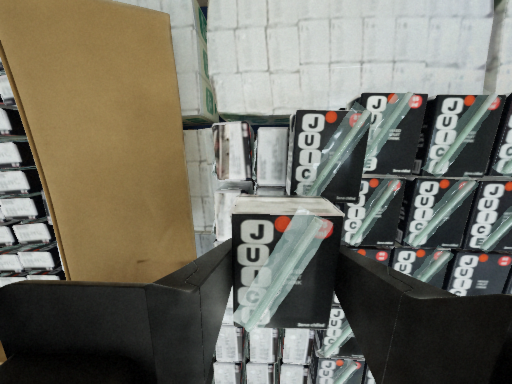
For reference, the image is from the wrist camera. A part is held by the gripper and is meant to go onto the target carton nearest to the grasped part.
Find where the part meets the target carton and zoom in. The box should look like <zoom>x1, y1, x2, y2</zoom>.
<zoom>180, 120, 370, 310</zoom>
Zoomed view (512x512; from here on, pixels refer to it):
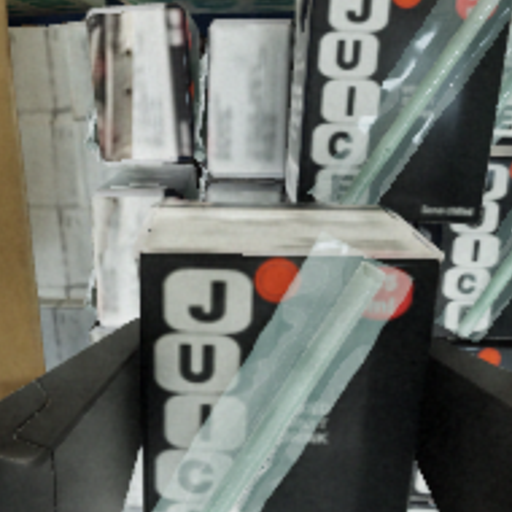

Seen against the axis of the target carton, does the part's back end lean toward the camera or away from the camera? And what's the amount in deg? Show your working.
If it were straight, the part would be seen about 27° from end-on
It's seen about 29° from end-on
Its back end leans 29 - 27 = 2° away from the camera, so its leading end points toward the camera
Final answer: 2 deg away

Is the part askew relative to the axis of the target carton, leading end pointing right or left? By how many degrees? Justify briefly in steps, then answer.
Leading end at (263, 327)
30 mm back along its center line: (279, 413)
If it were straight, that would be at (272, 409)
The difference has a component of 5.8 px right
At about 5.83 px/mm, that's 5.8 / 5.83 = 1.0 mm
Its back end leans asin(1.0 / 30) = 2° that way, so its leading end points left
Final answer: 2 deg left

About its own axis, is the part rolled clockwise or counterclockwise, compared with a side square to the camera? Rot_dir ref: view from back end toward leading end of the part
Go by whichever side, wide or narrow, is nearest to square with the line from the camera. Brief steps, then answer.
Across its leading end, its midline runs from (160, 324) to (365, 329)
Square to the camera, that would run from (162, 343) to (365, 309)
So it's rolled about 12° clockwise
Final answer: clockwise

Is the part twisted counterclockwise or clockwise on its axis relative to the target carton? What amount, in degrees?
1 deg counterclockwise

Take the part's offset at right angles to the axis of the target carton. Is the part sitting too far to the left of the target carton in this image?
No

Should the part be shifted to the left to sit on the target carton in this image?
Yes

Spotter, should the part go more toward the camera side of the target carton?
No

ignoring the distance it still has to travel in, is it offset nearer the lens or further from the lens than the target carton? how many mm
nearer the lens, 3.1 mm

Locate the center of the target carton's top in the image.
(248, 257)

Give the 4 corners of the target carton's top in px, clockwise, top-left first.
(204, 182), (301, 186), (290, 328), (199, 323)

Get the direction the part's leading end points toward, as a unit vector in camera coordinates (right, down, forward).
[0.02, -0.25, 0.97]

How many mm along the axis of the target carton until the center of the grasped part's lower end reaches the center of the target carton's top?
Can't tell exactly from this far: about 50 to 68 mm. A closer look would settle it.

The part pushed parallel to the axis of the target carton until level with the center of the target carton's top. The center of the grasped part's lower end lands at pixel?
(253, 248)
